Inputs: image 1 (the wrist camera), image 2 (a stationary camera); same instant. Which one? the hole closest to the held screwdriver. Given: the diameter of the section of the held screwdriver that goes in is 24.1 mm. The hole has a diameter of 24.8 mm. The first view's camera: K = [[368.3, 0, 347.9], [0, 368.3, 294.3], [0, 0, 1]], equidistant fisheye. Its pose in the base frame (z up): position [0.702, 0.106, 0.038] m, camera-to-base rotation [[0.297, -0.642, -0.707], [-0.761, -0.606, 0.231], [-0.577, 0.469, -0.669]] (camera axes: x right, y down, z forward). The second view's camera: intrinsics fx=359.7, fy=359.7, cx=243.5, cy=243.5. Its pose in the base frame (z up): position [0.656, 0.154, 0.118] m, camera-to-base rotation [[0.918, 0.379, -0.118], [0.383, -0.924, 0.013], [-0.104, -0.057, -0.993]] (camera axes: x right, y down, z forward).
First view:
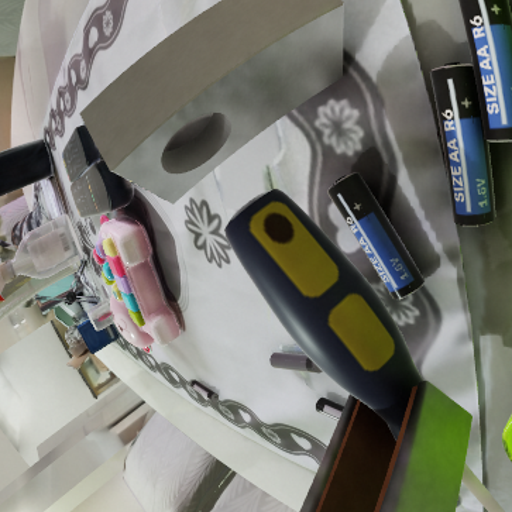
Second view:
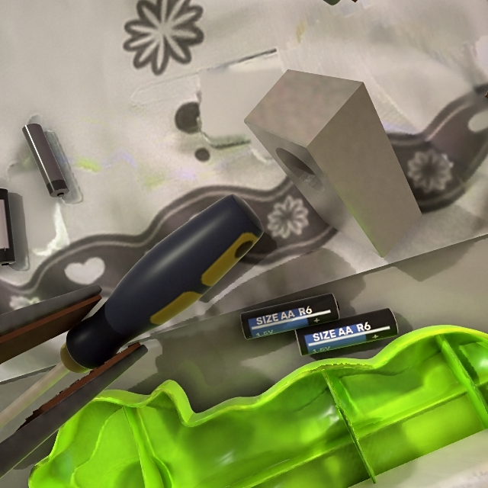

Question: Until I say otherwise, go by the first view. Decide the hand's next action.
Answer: Swing the held screwdriver's rear end 13 degrees toward the camera, pivoting on its leading end. Move the held screwdriver 1 mm left and 7 mm toward the camera. Then push it straight in.
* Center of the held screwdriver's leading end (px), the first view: [247, 205]
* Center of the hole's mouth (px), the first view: [197, 144]
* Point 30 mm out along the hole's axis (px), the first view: [252, 217]
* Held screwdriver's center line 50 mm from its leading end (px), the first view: [347, 332]
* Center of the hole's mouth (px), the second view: [299, 169]
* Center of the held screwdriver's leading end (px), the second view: [251, 210]
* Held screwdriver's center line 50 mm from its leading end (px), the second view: [163, 284]
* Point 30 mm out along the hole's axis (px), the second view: [249, 227]
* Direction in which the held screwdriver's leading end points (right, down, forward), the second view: [0.76, -0.62, -0.19]
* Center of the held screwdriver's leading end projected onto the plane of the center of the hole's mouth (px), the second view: [290, 165]
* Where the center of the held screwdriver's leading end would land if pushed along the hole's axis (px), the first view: [206, 151]
